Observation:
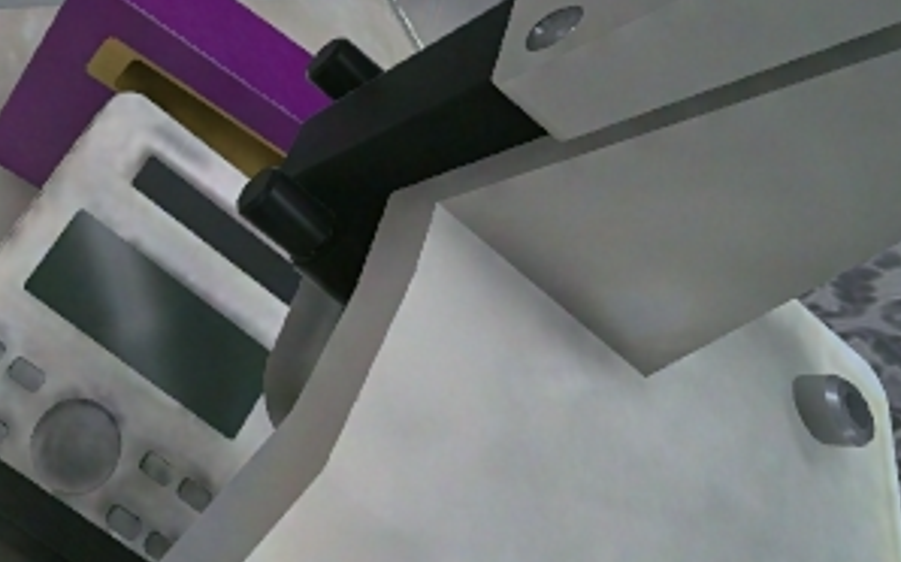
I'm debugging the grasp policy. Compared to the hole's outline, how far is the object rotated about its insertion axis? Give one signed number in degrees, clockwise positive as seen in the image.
-2°
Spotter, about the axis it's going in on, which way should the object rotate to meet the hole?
Clockwise
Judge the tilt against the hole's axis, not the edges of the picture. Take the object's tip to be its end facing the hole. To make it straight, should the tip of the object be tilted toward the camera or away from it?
The tip should be tilted 18° away from the camera.
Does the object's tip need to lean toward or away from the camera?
It needs to lean away from the camera.
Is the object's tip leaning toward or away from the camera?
It's leaning toward the camera.
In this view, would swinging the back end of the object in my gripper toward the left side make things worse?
Yes
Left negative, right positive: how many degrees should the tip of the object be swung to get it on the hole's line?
-16°
